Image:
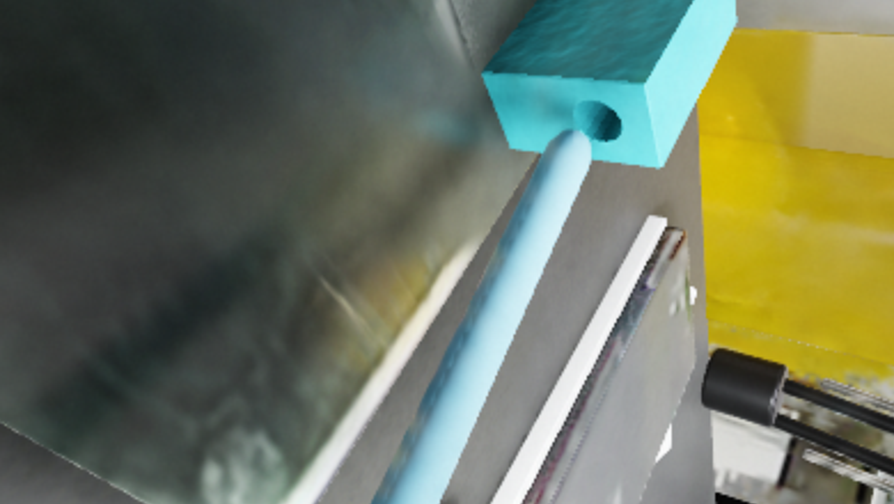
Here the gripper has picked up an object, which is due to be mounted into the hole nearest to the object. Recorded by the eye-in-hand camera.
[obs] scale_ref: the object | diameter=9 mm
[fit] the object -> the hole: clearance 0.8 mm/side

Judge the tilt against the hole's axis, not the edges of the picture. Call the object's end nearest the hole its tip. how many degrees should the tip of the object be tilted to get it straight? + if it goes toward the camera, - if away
+6°
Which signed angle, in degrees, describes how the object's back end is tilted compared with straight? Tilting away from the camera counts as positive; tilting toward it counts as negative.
-6°
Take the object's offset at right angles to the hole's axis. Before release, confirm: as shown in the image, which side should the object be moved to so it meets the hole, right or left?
Right
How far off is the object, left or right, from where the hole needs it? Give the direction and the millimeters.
1.8 mm left
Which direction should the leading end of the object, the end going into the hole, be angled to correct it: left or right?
right
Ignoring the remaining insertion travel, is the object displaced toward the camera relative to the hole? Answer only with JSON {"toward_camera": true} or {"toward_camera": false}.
{"toward_camera": false}
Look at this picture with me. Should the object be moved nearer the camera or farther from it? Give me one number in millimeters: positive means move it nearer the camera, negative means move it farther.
+1.4 mm
